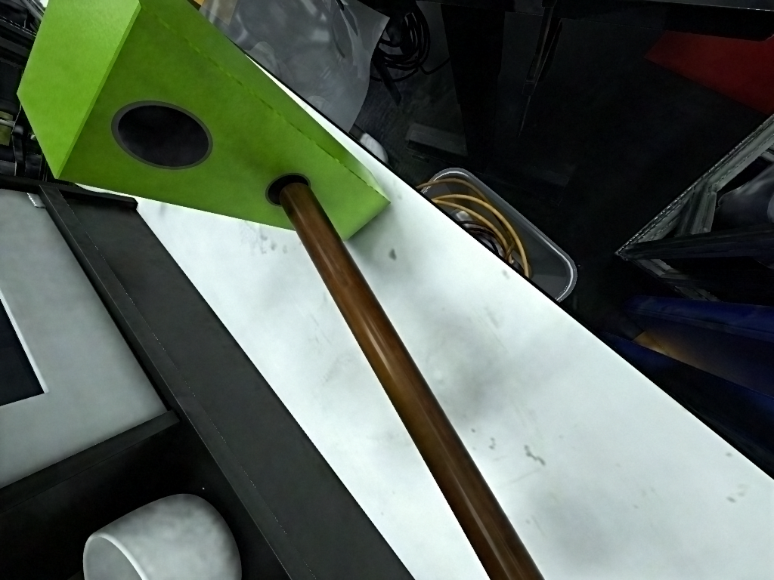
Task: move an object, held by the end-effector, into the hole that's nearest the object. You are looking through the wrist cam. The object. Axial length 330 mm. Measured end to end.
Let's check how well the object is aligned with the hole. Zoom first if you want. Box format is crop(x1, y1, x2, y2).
crop(240, 140, 390, 290)
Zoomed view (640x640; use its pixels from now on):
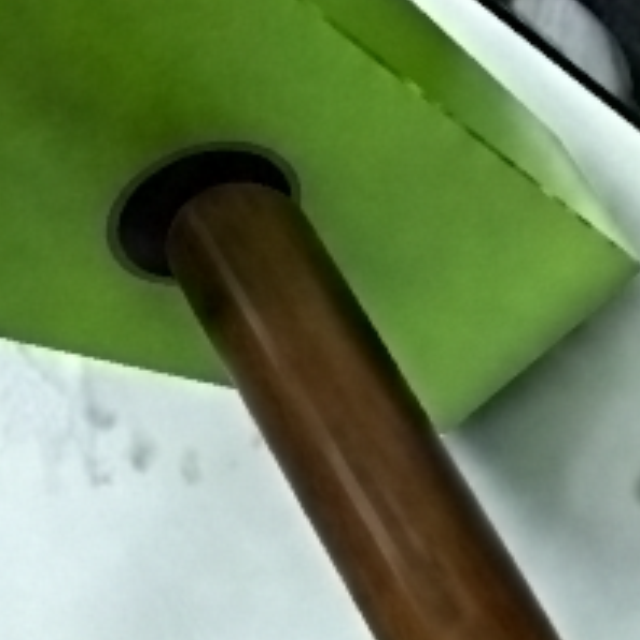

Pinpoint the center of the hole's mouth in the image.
(208, 218)

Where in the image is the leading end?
(234, 234)

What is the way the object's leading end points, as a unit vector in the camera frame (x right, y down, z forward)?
[-0.51, -0.79, 0.35]

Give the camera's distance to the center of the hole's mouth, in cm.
13.7 cm

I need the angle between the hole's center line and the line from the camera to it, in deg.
54

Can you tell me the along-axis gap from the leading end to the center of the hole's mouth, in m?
0.0033

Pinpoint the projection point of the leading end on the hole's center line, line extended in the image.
(222, 240)

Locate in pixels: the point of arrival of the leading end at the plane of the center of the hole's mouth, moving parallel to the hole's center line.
(220, 211)

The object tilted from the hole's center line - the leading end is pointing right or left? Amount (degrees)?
1° right

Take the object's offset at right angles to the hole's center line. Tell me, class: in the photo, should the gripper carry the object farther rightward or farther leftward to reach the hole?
It should carry it farther leftward.

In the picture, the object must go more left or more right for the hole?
More left

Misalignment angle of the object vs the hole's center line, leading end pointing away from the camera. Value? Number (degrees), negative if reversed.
13
